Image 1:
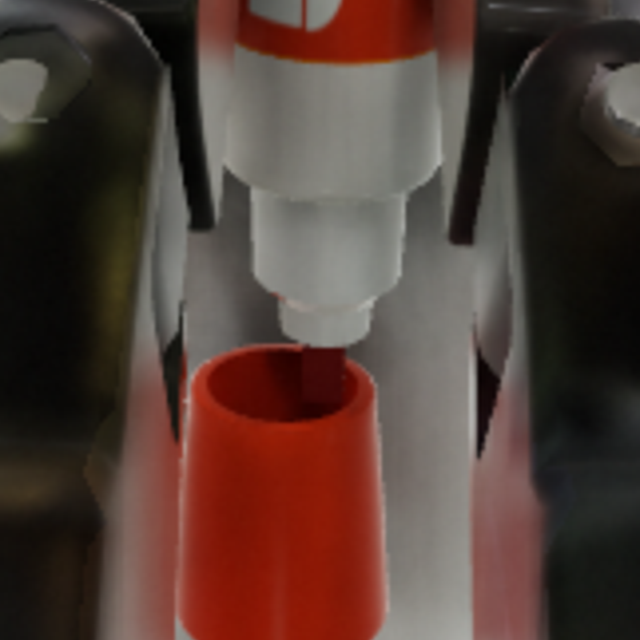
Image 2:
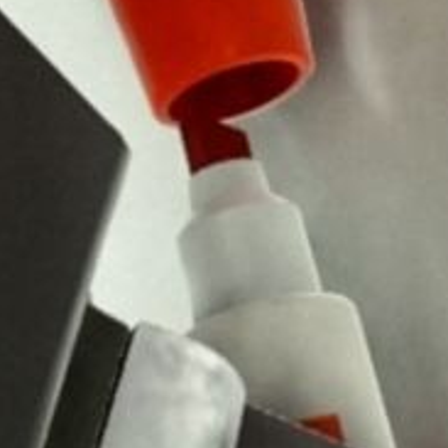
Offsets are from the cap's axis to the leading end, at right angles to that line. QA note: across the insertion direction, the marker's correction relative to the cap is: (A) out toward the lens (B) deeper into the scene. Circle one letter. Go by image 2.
A

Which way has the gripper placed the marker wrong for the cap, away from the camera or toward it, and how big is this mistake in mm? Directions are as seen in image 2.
Away from the camera, 1.7 mm.

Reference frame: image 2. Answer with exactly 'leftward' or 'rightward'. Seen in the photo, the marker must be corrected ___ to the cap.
rightward

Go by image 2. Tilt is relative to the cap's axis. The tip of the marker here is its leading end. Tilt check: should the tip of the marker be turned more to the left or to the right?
left

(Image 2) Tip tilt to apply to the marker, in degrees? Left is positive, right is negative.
+2°
